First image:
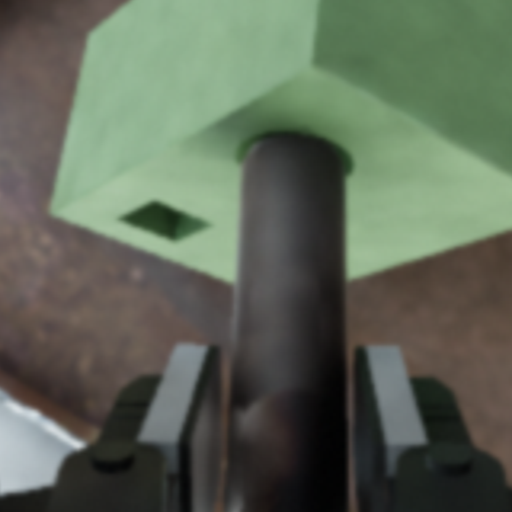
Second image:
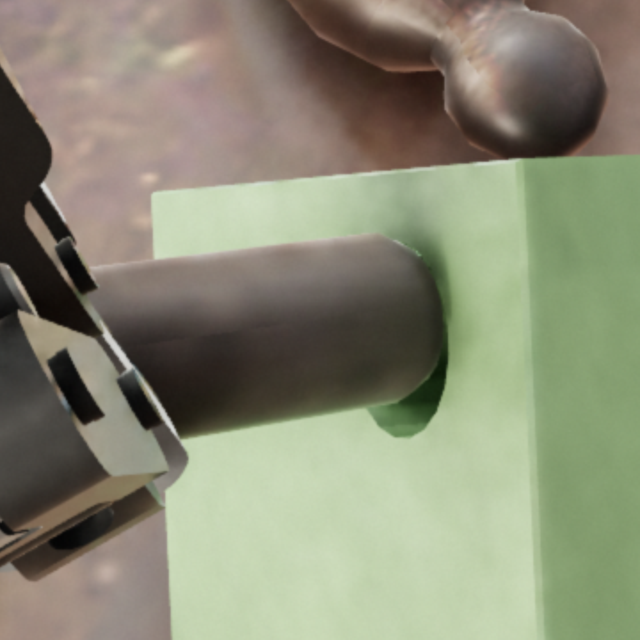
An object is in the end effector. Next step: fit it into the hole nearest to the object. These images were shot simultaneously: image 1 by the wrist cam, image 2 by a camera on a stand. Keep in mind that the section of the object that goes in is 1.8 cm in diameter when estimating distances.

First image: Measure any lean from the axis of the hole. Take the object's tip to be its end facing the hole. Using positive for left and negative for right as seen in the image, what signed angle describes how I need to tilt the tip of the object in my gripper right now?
-5°

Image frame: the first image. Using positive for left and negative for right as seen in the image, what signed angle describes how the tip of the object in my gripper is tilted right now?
5°

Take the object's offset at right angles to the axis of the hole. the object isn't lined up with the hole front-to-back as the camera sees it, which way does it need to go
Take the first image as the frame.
back, away from the camera

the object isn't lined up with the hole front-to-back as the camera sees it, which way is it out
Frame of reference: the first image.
forward, toward the camera

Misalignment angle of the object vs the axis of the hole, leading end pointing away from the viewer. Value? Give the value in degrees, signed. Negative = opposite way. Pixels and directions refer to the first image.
-1

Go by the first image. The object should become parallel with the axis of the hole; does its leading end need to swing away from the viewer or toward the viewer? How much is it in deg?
away, 1°
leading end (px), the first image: (293, 154)
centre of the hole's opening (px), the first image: (294, 161)
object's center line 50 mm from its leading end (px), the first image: (287, 449)
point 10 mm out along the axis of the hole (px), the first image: (288, 212)
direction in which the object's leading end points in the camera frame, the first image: [0.03, -0.92, 0.40]
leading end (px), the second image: (403, 314)
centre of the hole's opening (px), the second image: (397, 339)
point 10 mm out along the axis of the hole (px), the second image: (314, 344)
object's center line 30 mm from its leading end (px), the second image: (151, 351)
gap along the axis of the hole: 0.9 mm
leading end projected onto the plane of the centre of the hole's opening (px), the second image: (411, 314)
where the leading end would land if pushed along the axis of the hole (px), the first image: (294, 150)

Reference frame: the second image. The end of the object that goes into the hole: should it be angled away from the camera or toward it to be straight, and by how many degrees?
Toward the camera, 2°

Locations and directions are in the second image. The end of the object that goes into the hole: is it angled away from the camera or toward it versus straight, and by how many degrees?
Away from the camera, 2°

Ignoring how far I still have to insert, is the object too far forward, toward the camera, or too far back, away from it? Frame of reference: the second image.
It's too far forward.
